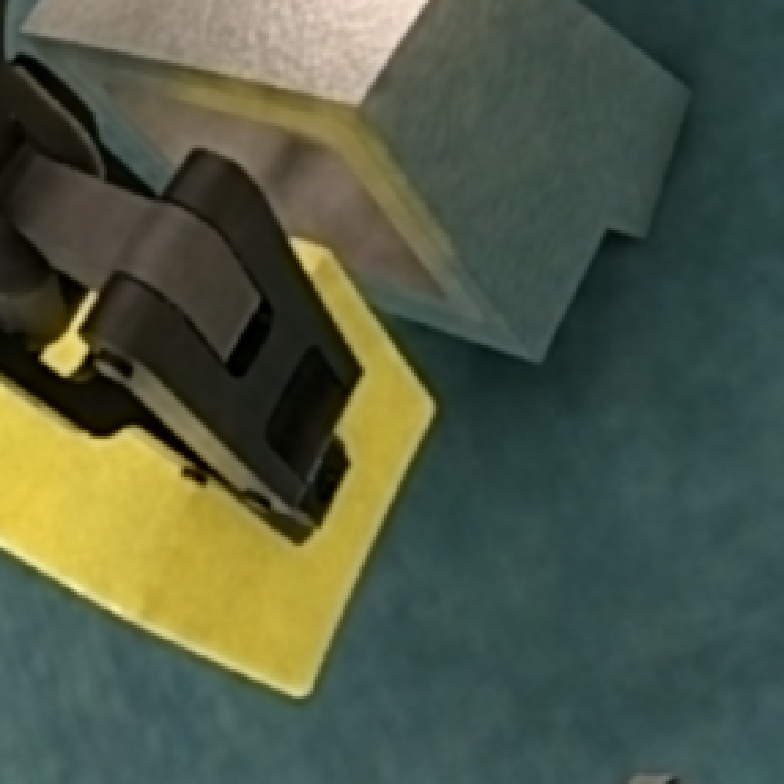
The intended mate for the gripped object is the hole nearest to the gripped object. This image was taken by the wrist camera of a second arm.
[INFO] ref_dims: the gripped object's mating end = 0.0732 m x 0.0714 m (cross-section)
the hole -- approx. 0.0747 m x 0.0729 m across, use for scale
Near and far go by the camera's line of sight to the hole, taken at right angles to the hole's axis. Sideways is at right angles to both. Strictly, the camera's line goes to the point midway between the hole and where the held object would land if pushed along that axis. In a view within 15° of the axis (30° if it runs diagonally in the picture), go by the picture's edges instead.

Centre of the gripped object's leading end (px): (269, 290)
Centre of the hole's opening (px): (276, 194)
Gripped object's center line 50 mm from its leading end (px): (157, 501)
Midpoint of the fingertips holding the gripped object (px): (191, 438)
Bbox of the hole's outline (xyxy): [92, 79, 459, 305]
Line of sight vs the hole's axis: 75.2°
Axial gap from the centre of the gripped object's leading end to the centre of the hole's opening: 20 mm
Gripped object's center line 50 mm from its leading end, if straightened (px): (170, 508)
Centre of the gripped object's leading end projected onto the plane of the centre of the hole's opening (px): (313, 209)
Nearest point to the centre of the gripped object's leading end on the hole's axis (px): (232, 274)
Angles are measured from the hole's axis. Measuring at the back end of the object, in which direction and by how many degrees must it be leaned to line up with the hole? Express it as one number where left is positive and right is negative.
-3.8°
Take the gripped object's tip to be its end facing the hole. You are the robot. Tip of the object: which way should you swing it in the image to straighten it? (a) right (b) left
b
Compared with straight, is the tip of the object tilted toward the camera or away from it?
The tip is tilted 3.8° away from the camera.
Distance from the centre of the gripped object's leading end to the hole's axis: 10 mm
